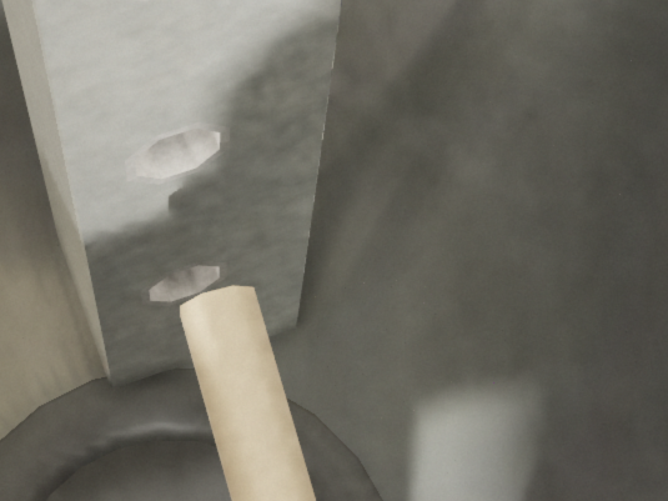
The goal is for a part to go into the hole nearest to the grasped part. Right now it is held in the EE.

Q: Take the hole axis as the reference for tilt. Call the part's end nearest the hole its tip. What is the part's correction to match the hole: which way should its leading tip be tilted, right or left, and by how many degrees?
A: Left, 5 degrees
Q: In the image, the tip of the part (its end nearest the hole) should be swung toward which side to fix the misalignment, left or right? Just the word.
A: left
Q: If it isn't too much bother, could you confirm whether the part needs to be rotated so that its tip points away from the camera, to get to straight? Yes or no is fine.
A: Yes
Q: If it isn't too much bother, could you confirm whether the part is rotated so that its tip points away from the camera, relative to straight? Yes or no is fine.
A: No
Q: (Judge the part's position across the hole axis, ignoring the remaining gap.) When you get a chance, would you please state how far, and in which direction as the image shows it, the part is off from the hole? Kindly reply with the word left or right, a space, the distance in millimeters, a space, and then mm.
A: left 2.2 mm
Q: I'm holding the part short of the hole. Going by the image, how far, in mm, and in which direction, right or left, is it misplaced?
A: 2.2 mm, left
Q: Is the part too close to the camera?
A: Yes.
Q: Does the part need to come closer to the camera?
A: No.
